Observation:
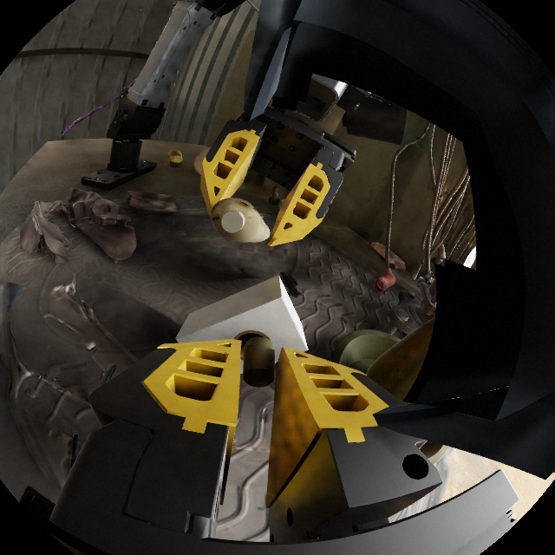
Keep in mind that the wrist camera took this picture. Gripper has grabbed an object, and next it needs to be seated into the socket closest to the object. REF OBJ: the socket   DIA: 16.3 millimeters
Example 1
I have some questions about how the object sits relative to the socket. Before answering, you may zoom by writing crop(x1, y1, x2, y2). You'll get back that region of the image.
crop(210, 310, 320, 420)
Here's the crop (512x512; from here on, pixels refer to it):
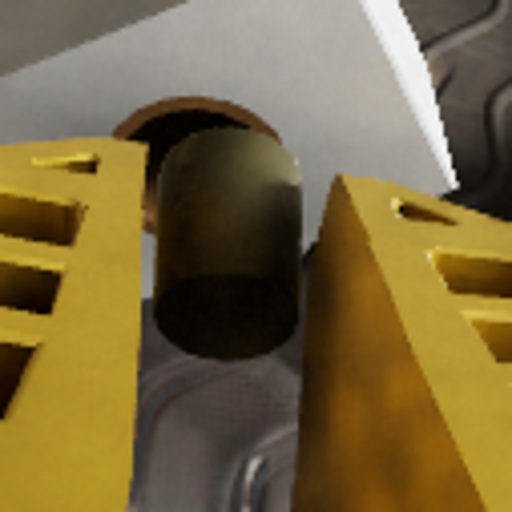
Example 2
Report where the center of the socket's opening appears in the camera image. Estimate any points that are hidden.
[196, 174]
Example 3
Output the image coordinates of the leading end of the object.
[230, 178]
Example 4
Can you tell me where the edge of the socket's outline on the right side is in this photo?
[276, 179]
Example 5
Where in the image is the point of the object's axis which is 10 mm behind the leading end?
[228, 253]
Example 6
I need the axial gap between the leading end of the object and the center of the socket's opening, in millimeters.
5
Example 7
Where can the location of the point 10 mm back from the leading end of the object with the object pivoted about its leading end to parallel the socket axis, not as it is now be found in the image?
[228, 246]
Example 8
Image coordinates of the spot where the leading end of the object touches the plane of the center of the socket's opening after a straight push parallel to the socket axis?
[231, 146]
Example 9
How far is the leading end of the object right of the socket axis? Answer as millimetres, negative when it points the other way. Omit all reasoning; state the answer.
+3
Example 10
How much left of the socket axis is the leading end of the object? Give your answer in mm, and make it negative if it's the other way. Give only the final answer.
-3
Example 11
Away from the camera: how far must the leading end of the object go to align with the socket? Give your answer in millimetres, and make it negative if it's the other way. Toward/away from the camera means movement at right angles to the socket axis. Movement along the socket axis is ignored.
+4
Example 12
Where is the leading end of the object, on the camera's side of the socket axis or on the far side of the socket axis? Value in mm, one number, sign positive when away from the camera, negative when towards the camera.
-4
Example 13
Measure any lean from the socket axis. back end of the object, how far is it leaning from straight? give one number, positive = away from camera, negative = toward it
+5°
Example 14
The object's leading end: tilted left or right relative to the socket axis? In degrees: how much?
0°
